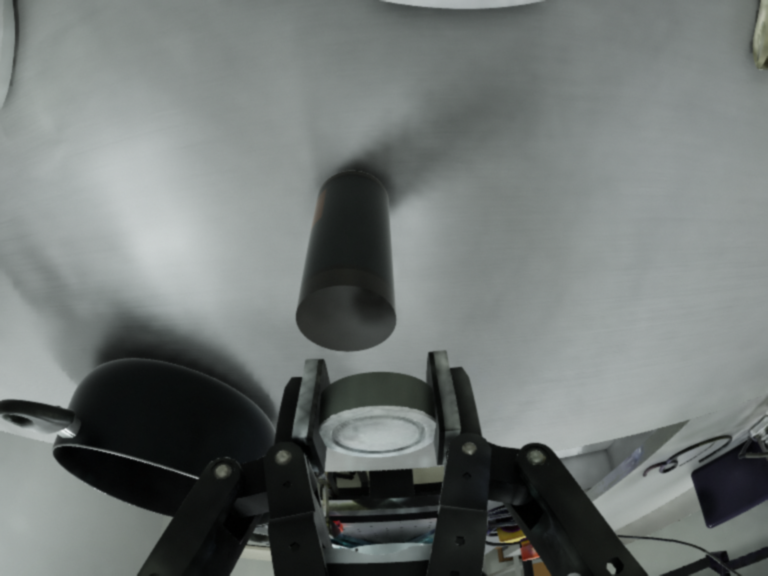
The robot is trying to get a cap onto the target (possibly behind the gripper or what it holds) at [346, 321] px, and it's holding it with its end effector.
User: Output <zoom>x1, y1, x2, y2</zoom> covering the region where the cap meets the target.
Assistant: <zoom>230, 180, 510, 460</zoom>
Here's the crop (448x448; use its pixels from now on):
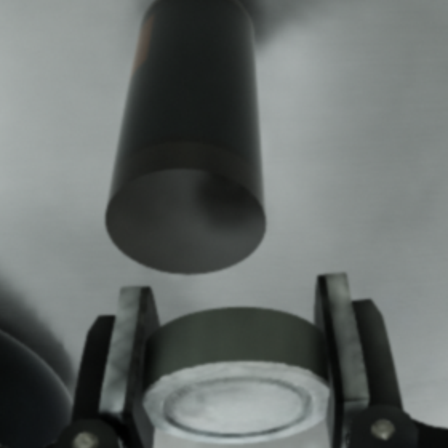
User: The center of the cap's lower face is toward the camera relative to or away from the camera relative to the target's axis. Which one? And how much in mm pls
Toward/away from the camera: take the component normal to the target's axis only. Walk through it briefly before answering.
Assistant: Leading end at [235, 356], target at [185, 226]
Gap along the axis ≈ 34.9 mm
Pushed straight on, it lands at [233, 233]
Its miss has a component of 6.4 px away from the camera
Scale that way ≈ 2.59 px/mm
Offset = 6.4 / 2.59 = 2.5 mm
Answer: Away, 2.5 mm
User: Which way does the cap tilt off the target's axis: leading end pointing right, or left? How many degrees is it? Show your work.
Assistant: Leading end at [235, 356]
10 mm back along its center line: [237, 397]
If it were straight, that would be at [236, 397]
The difference has a component of 0.8 px right
At about 4.79 px/mm, that's 0.8 / 4.79 = 0.2 mm
Its rear end leans asin(0.2 / 10) = 1° that way, so its leading end points left
Answer: Left, 1°
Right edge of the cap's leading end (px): [327, 354]
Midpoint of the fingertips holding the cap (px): [234, 299]
